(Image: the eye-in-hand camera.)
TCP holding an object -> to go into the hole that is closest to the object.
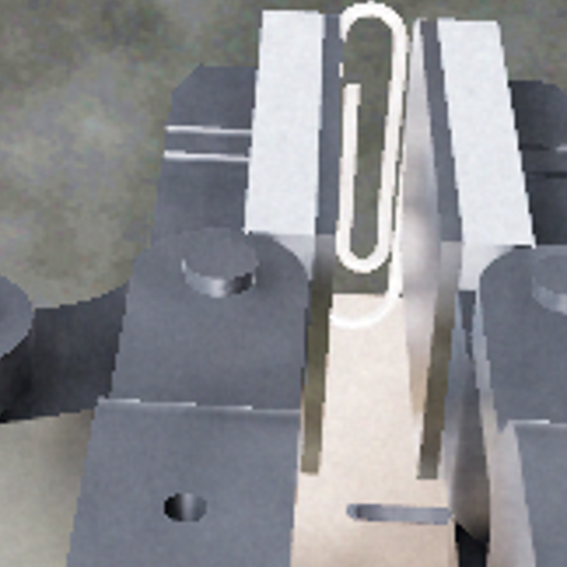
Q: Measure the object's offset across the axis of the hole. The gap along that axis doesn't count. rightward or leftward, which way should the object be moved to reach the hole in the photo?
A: rightward

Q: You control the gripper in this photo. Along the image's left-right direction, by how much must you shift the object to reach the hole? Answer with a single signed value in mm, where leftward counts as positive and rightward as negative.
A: -7 mm

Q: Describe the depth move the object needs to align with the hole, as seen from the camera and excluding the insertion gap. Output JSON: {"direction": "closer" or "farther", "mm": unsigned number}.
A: {"direction": "closer", "mm": 9}

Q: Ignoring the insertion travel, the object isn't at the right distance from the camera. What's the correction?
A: Bring it closer to the camera.

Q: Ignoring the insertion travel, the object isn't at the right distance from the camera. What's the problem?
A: It's too far from the camera.

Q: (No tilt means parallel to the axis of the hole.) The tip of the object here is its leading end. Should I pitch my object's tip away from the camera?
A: Yes.
